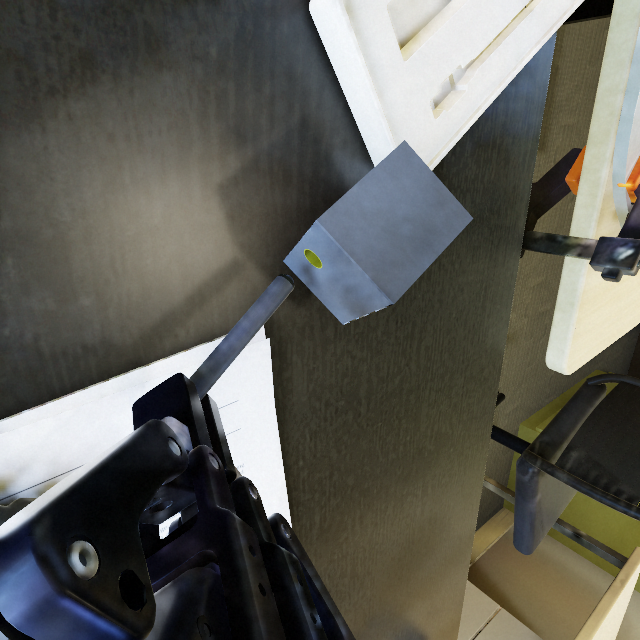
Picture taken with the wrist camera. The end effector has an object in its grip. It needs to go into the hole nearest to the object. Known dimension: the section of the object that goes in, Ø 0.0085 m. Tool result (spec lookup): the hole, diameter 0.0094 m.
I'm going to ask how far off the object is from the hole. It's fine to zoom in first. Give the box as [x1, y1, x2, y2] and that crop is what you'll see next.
[210, 230, 330, 350]
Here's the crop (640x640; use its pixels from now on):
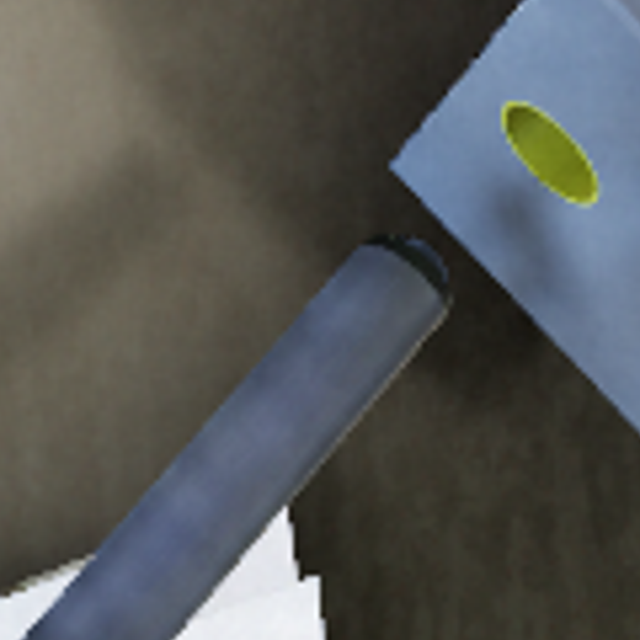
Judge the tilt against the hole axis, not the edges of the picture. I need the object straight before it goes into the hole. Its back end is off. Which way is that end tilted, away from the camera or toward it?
Toward the camera.
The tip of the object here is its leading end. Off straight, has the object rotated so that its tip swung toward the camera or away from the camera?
Away from the camera
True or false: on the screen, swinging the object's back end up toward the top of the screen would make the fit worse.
False
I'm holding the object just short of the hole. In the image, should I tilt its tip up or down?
Down
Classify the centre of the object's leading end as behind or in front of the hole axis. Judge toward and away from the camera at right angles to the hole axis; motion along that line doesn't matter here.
behind
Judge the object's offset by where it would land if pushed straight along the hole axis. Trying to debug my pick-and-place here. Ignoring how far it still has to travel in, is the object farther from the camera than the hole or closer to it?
Farther
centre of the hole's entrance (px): (549, 153)
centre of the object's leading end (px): (427, 251)
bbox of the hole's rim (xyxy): [504, 105, 595, 201]
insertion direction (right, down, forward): [0.67, -0.68, 0.32]
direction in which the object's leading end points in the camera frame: [0.56, -0.73, 0.39]
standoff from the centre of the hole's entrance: 10.6 mm
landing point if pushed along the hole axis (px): (519, 164)
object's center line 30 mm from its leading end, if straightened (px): (147, 514)
